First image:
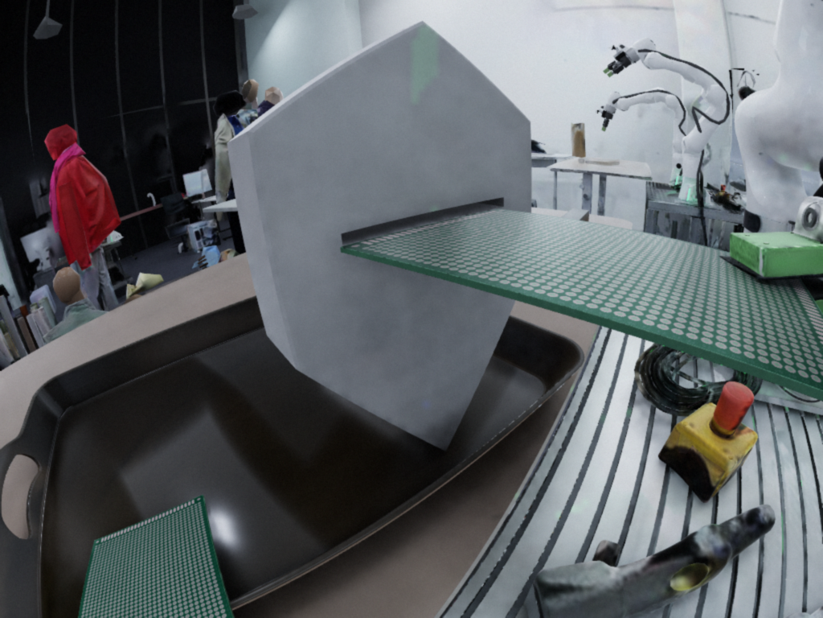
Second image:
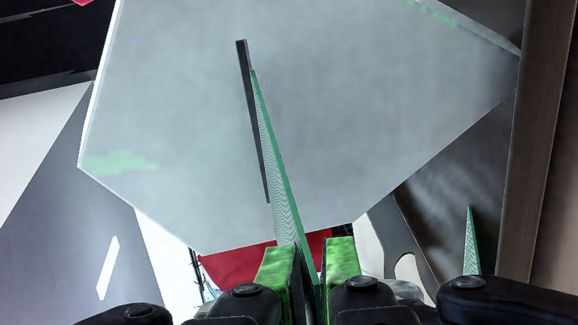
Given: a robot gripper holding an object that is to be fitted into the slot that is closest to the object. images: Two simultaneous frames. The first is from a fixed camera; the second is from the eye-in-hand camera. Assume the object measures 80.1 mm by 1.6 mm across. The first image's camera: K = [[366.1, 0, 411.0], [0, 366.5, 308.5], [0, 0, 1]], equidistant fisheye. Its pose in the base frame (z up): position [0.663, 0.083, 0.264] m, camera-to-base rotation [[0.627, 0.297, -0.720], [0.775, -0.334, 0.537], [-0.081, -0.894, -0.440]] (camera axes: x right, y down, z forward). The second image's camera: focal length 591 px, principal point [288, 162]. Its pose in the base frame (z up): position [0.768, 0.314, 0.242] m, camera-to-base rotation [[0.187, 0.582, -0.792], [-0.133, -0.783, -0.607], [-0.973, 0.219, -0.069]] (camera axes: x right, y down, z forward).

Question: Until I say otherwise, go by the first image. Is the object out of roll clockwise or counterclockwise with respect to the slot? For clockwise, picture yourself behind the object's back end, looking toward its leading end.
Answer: clockwise
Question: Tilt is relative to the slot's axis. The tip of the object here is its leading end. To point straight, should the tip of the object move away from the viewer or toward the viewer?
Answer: away
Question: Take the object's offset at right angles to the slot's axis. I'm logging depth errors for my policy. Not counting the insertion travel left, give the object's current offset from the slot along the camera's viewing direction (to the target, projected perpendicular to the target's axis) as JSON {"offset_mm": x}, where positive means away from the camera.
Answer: {"offset_mm": -8.3}
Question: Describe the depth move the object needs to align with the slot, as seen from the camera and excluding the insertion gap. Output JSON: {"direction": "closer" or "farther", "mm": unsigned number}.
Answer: {"direction": "farther", "mm": 8.3}
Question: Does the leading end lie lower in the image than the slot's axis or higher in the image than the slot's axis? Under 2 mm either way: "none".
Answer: lower
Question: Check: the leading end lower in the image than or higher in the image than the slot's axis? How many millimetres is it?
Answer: lower, 3.1 mm
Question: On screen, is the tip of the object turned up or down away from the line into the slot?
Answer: down
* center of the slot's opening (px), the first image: [437, 216]
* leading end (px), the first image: [436, 224]
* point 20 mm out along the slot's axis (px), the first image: [477, 223]
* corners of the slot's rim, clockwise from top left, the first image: [341, 233], [503, 197], [503, 206], [342, 247]
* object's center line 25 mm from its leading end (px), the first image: [496, 234]
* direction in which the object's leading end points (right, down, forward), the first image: [-0.69, -0.26, 0.67]
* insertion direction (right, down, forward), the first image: [-0.63, -0.30, 0.72]
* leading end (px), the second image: [265, 158]
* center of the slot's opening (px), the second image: [257, 129]
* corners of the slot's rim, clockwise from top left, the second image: [235, 41], [246, 38], [276, 201], [267, 203]
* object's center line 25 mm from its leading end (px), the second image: [273, 190]
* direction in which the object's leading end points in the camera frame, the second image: [-0.17, -0.51, 0.84]
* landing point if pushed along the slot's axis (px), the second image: [262, 146]
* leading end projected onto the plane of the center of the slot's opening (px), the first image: [420, 221]
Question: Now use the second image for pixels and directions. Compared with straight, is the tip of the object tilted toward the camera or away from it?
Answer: The tip is tilted 5° away from the camera.
